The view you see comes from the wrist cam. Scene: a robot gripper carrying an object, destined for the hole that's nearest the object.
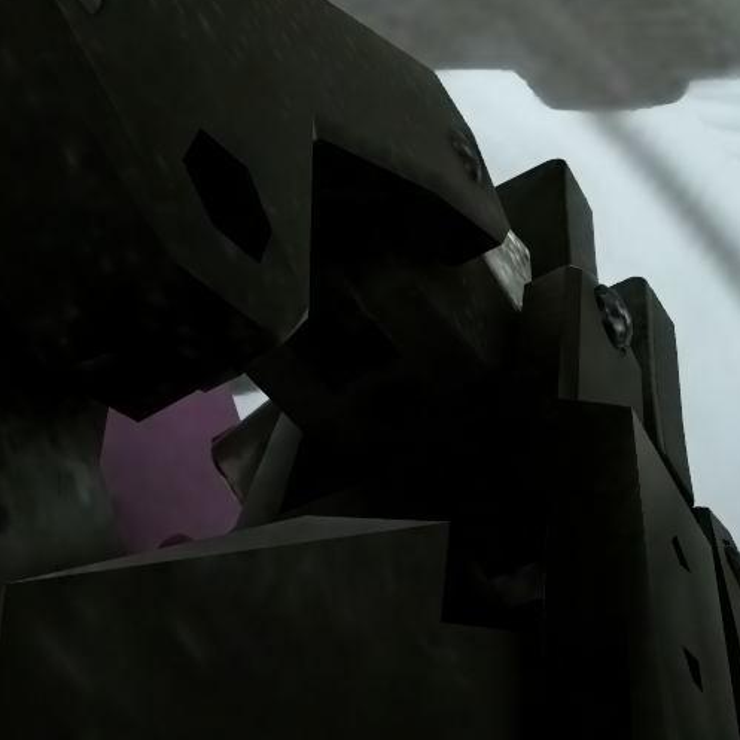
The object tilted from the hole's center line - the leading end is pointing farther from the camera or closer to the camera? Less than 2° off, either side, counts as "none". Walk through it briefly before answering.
If it were straight, the object would be seen about 66° from end-on
It's seen about 82° from end-on
Its tail end leans 82 - 66 = 16° farther from the camera, so its leading end points closer to the camera
=> closer
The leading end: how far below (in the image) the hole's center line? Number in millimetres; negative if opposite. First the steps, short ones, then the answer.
Leading end at x=243, y=495, hole at x=202, y=600
Gap along the axis ≈ 10.7 mm
Pushed straight in, it lands at x=169, y=539
Its miss has a component of 69.5 px up in the image
Scale that way ≈ 8.87 px/mm
Offset = 69.5 / 8.87 = 7.8 mm
=> -7.8
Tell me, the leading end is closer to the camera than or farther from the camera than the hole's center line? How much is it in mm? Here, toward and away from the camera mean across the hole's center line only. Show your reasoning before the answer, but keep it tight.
Leading end at x=243, y=495, hole at x=202, y=600
Gap along the axis ≈ 10.7 mm
Pushed straight in, it lands at x=169, y=539
Its miss has a component of 0.1 px farther from the camera
Scale that way ≈ 4.06 px/mm
Offset = 0.1 / 4.06 = 0.0 mm
=> 0.0 mm
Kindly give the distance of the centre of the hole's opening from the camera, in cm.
15.3 cm
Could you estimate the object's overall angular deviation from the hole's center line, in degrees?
16°
